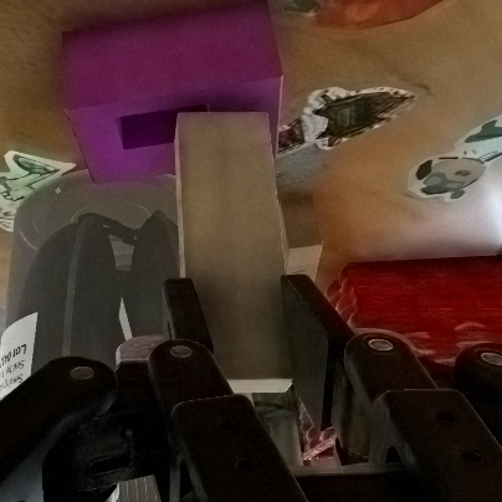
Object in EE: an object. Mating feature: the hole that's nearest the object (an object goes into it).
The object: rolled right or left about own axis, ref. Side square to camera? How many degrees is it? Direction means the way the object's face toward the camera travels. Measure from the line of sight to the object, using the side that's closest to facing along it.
10 deg right
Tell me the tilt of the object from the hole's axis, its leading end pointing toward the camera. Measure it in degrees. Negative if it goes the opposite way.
+1
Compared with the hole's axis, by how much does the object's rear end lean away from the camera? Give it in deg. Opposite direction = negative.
+1
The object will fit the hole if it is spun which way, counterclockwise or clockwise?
counterclockwise
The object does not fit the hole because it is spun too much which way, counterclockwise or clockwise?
clockwise
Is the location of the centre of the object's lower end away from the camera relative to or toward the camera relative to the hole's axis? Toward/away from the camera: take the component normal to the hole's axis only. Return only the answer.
Toward
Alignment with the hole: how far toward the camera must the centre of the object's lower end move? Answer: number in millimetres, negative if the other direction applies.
-3
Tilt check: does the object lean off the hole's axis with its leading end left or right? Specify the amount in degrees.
4 deg right
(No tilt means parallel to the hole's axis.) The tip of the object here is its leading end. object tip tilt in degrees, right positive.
4
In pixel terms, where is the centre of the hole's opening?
(164, 127)
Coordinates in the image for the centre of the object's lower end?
(219, 126)
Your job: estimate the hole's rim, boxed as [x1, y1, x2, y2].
[114, 103, 211, 150]
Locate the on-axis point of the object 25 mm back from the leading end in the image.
(225, 202)
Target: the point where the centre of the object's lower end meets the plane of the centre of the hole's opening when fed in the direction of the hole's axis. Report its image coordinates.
(217, 113)
